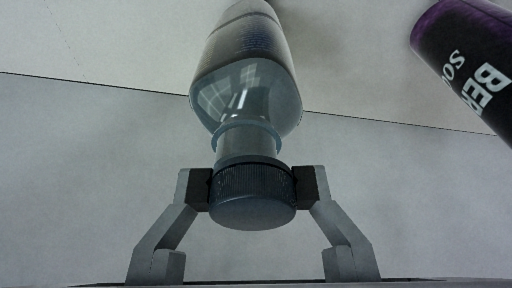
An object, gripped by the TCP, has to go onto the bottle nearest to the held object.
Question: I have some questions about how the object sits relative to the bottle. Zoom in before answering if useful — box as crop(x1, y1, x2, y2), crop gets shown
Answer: crop(160, 120, 320, 280)
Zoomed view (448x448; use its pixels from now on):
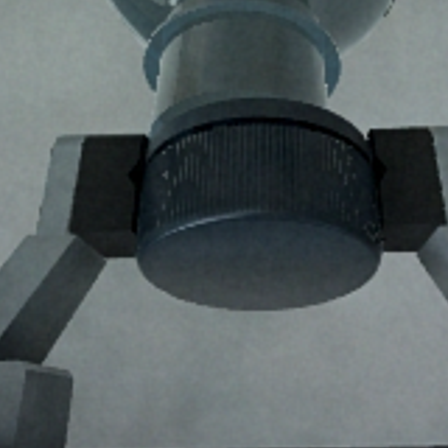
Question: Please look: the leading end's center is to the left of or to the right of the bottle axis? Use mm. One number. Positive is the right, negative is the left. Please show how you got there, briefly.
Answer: Leading end at (259, 165), bottle at (240, 144)
Gap along the axis ≈ 4.4 mm
Pushed straight on, it lands at (259, 143)
Its miss has a component of 19.3 px to the right
Scale that way ≈ 5.54 px/mm
Offset = 19.3 / 5.54 = 3.5 mm
Answer: 3.5
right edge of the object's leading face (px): (369, 166)
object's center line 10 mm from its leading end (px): (259, 218)
